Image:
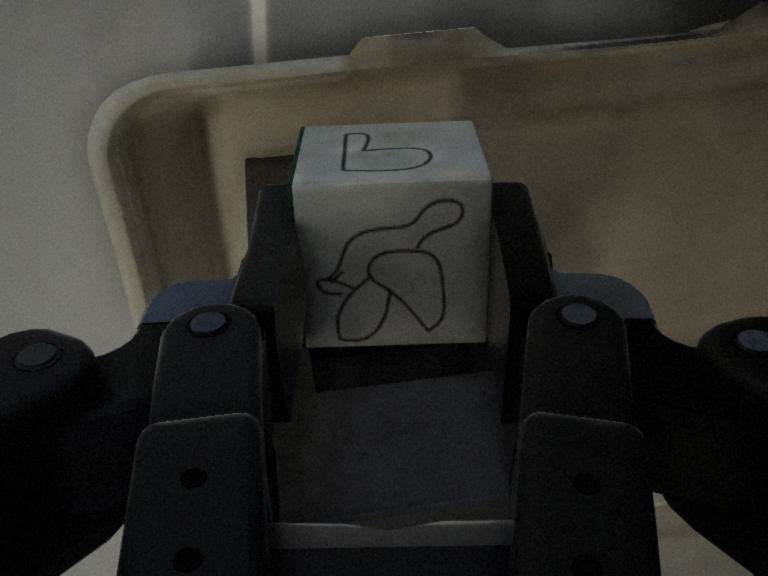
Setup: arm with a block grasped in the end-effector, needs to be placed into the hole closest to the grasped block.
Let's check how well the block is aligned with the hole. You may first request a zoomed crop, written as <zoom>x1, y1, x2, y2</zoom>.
<zoom>220, 150, 620, 550</zoom>
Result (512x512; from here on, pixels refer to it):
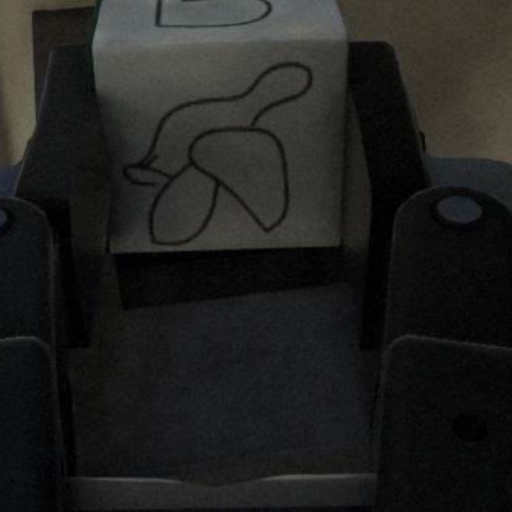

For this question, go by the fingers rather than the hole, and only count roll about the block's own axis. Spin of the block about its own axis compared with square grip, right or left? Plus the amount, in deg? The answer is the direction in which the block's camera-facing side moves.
Right, 0.8°

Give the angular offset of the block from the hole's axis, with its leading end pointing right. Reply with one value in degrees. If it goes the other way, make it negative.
0.6

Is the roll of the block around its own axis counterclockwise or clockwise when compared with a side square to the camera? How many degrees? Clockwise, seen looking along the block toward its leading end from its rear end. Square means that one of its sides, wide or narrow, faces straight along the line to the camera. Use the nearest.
Clockwise, 0.7°

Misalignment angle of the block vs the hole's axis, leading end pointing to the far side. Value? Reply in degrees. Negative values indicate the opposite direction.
-5.8

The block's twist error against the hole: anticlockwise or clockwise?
The twist error is clockwise.

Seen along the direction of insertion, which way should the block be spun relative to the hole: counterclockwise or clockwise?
It should be spun counterclockwise.

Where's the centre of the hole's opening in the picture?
(222, 229)

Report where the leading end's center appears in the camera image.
(220, 196)

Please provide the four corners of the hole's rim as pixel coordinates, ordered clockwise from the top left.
(103, 183), (307, 160), (357, 281), (119, 310)

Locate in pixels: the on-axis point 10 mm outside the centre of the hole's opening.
(220, 173)

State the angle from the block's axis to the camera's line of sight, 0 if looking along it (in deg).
59.8°

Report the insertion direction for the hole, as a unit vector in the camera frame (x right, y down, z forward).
[0.03, 0.82, 0.57]

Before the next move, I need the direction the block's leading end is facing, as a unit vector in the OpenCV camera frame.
[0.04, 0.87, 0.49]

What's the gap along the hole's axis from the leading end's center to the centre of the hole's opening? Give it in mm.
6 mm

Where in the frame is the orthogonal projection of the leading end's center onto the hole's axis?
(221, 194)

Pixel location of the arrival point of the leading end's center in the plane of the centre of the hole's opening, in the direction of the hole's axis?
(221, 230)

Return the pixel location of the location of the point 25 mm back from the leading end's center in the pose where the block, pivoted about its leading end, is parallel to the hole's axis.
(216, 40)

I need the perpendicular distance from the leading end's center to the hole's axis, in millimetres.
0 mm

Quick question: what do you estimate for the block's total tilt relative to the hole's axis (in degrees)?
5.8°
